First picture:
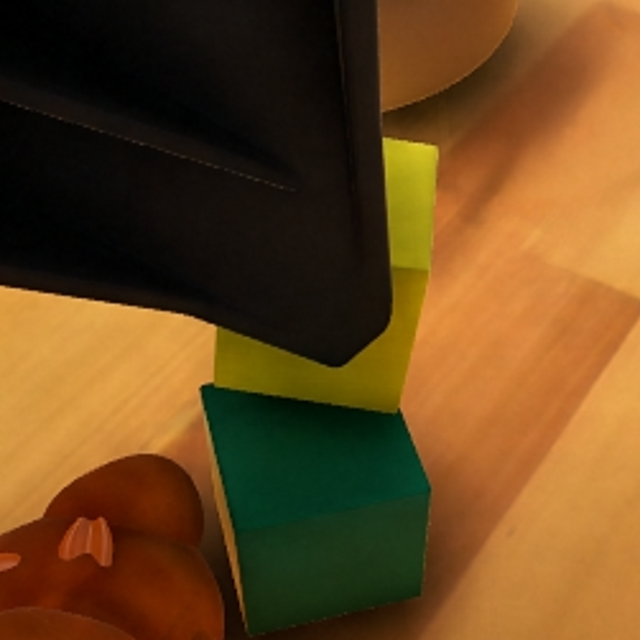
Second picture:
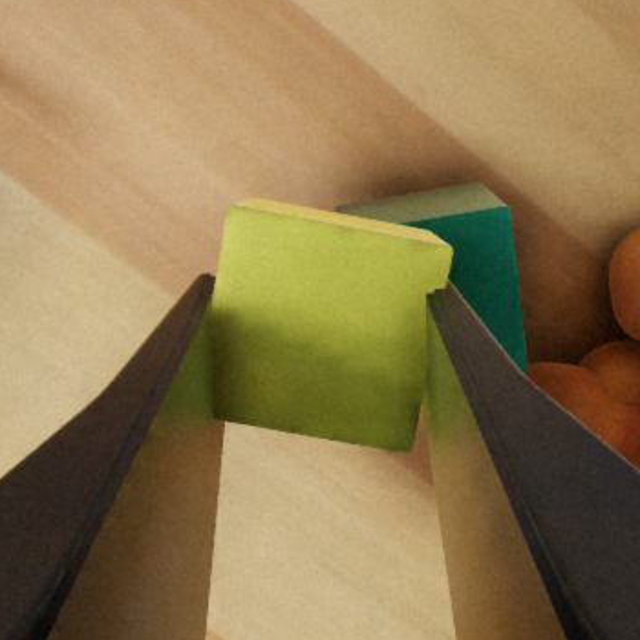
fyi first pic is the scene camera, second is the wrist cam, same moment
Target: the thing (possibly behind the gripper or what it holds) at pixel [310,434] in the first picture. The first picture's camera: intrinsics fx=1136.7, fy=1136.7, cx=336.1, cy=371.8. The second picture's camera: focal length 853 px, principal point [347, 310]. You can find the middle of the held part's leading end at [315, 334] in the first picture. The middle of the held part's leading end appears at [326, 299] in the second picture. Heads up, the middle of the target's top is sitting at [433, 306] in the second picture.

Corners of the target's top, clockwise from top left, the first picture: [197, 383], [378, 348], [434, 490], [233, 533]
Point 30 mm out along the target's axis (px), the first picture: [305, 289]
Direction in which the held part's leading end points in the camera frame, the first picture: [-0.11, 0.68, 0.72]
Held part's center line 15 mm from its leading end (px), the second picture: [324, 314]
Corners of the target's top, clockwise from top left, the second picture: [331, 235], [510, 205], [530, 374], [360, 401]
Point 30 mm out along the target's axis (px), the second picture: [457, 368]
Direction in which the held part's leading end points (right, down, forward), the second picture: [0.00, -0.16, 0.99]
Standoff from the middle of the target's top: 3.1 mm
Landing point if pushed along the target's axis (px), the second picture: [326, 294]
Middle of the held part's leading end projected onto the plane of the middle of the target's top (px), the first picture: [316, 348]
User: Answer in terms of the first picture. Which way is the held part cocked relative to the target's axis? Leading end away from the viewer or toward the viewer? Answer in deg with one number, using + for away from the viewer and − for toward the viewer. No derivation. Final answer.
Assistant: -1
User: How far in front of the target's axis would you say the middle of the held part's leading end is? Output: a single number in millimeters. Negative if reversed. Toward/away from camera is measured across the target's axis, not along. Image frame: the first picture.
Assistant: -18.0
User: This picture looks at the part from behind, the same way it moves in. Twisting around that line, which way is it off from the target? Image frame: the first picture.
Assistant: Clockwise.
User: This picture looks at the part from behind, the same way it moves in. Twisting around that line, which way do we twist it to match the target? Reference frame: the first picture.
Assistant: Counterclockwise.
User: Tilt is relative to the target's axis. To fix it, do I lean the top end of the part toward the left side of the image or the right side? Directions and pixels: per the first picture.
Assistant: Left side
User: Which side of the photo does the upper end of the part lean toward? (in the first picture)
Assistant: The right.
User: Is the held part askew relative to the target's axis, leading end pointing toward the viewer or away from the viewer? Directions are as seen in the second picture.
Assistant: Away
